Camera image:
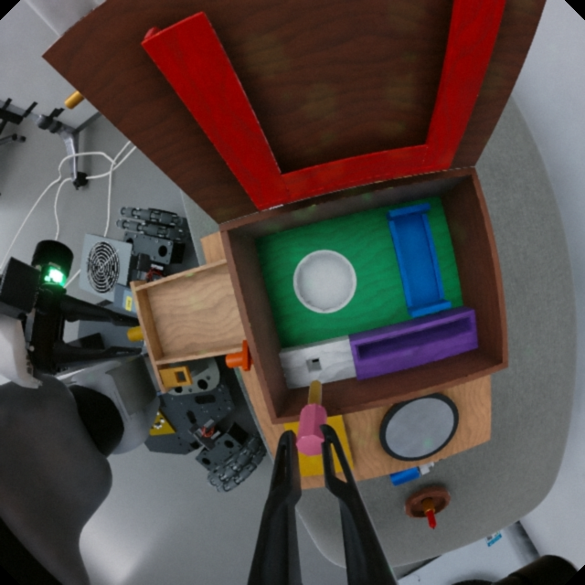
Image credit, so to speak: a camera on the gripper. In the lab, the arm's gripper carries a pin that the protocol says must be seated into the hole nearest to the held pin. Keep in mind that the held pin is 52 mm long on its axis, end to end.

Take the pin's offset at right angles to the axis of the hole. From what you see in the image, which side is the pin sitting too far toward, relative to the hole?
The right

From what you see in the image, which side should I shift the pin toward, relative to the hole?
The left

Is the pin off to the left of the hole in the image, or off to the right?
It's off to the right.

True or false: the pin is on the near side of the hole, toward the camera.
False

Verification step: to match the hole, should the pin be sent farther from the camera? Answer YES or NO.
NO

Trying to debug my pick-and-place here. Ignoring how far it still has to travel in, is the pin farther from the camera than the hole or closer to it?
Farther

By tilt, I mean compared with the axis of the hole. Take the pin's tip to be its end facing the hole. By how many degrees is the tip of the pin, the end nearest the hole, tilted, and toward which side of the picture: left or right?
2.8° to the left

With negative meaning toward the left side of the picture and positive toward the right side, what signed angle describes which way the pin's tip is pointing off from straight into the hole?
-2.8°

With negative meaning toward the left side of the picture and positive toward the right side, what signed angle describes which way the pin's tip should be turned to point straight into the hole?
+2.8°

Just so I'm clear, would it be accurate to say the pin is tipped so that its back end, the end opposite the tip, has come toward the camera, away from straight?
No

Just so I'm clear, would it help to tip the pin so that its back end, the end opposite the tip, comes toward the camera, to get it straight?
Yes
